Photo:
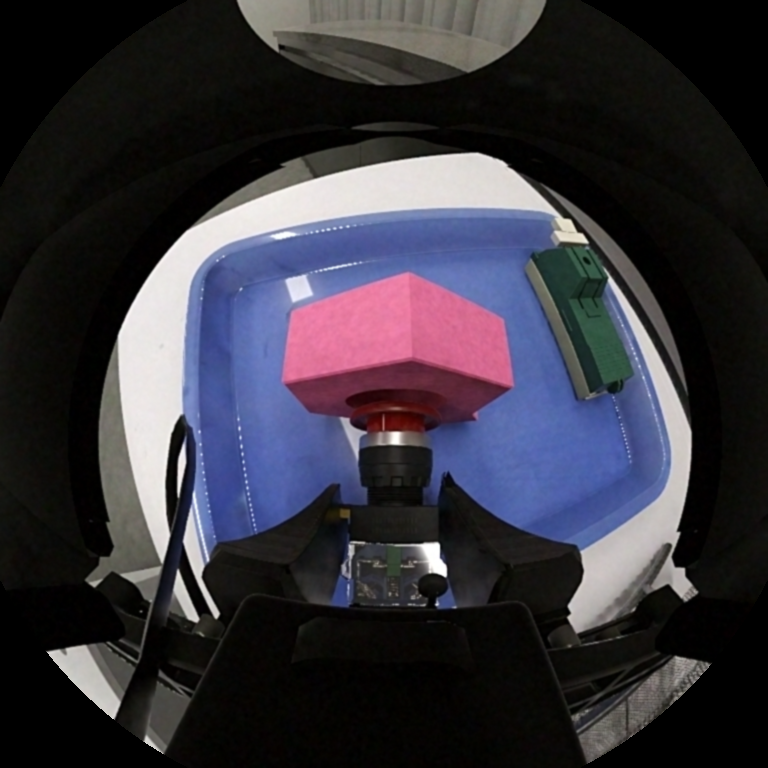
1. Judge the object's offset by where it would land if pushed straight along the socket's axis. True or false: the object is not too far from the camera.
False
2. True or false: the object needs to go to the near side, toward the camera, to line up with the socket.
True
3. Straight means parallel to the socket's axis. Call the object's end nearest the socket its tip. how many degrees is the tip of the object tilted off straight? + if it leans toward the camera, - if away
-5°
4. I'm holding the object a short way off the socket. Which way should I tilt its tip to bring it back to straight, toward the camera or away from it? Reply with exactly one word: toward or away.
toward
